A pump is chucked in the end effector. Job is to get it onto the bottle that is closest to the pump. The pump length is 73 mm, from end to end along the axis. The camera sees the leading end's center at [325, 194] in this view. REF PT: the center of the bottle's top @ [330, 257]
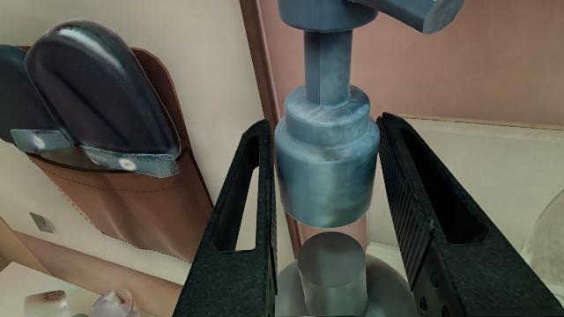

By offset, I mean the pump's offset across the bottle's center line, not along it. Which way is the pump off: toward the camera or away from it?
Away from the camera, 7.2 mm.
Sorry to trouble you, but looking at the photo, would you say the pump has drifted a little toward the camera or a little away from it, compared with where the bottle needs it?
away
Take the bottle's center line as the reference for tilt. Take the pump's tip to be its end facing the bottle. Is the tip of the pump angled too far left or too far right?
Too far left
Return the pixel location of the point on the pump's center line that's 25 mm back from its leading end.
[326, 132]
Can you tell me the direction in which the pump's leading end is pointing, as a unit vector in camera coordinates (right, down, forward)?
[0.06, 0.78, 0.62]
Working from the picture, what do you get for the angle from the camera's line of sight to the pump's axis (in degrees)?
46 degrees
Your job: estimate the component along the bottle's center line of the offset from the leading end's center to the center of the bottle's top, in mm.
23.5 mm
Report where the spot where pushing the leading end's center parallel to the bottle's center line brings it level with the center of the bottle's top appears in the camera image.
[330, 241]
